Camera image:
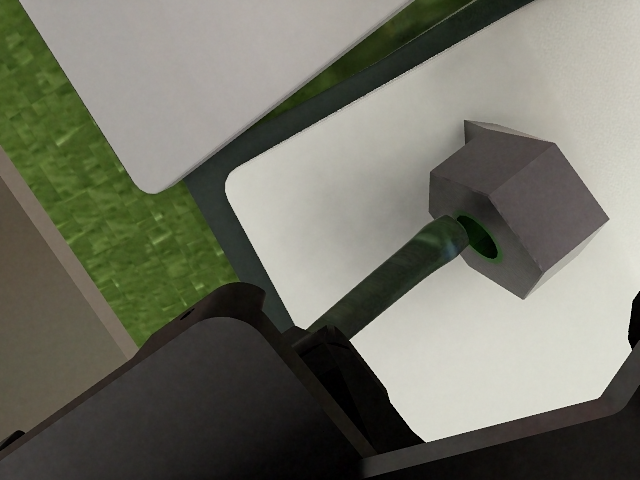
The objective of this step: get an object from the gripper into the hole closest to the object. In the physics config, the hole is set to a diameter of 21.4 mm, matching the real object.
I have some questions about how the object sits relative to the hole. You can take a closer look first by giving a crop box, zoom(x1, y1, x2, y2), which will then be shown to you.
zoom(320, 120, 500, 300)
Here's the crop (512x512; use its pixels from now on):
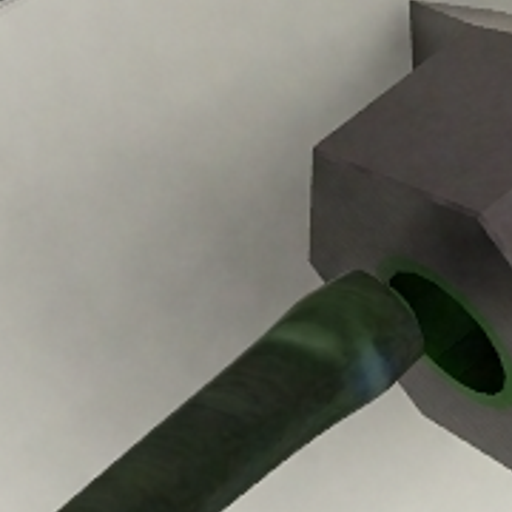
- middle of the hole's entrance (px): (444, 333)
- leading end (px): (393, 304)
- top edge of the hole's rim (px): (391, 274)
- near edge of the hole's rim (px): (471, 314)
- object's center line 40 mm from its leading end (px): (169, 484)
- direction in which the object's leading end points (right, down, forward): [0.79, -0.61, 0.09]
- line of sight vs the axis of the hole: 68°
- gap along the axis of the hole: 3.7 mm
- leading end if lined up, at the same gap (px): (424, 349)
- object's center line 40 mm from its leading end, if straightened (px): (167, 481)
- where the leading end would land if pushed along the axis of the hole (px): (413, 287)
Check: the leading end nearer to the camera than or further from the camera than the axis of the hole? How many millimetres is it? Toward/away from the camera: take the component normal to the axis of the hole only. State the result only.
nearer, 2.6 mm
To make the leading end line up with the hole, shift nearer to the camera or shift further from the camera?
further
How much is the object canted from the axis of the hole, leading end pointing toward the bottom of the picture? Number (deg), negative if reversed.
-1
